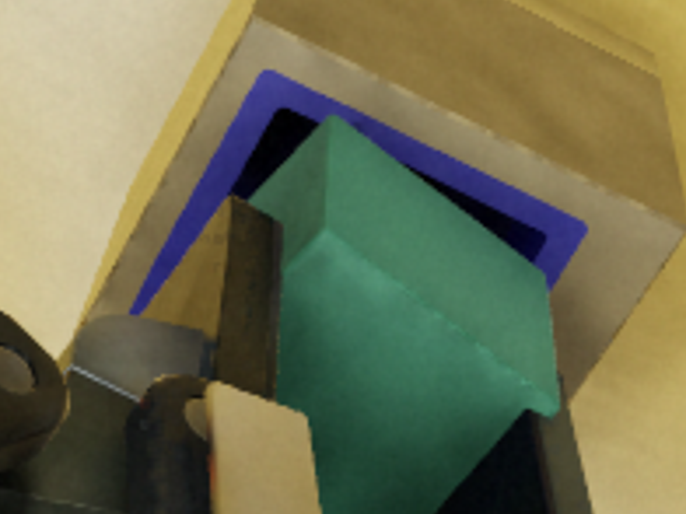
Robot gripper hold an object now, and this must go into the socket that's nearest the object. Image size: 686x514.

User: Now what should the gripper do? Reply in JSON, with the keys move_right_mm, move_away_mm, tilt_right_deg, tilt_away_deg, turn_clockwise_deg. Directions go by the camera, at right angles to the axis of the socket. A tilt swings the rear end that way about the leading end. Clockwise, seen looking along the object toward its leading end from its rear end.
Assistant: {"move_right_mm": -0.2, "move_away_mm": 1.7, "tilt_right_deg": -4, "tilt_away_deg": 1, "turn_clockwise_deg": -14}
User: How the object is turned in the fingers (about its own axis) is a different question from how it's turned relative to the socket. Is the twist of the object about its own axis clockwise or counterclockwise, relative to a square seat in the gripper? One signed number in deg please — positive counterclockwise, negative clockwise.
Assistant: -8
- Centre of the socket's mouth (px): [352, 282]
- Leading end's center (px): [353, 284]
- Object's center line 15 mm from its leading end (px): [354, 360]
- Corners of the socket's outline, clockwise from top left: [279, 103], [556, 237], [419, 446], [153, 325]
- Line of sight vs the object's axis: 34 degrees
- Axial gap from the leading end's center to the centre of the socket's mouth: 3.0 mm
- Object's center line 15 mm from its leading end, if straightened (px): [343, 361]
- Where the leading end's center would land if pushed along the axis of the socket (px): [355, 270]
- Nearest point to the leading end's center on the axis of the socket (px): [350, 296]
